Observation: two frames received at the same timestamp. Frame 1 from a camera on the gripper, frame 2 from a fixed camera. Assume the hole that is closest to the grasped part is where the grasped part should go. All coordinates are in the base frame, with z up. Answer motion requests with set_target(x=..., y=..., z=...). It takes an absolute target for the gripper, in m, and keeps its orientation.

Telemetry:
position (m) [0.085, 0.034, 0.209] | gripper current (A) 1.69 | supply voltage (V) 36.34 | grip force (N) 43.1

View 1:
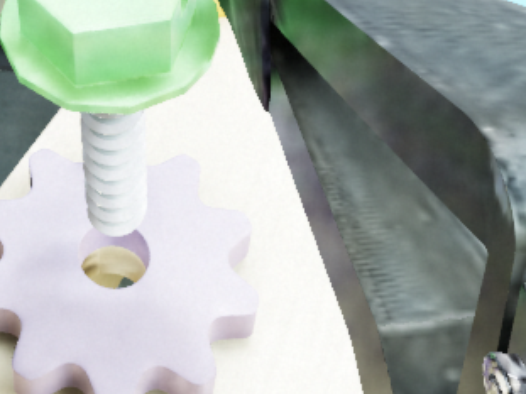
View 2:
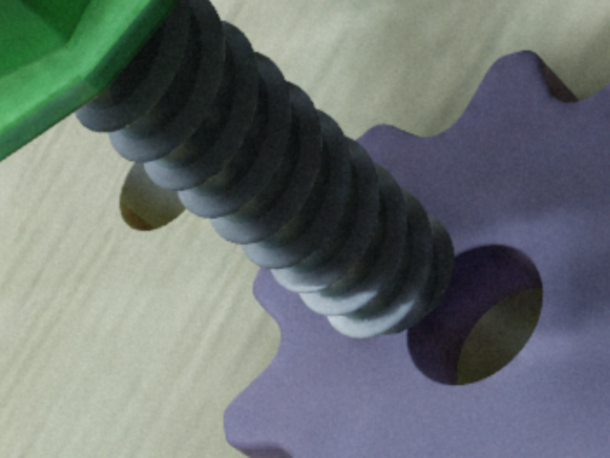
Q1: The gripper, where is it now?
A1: [0.085, 0.034, 0.209]
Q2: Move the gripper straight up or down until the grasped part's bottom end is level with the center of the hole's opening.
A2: set_target(x=0.085, y=0.034, z=0.198)
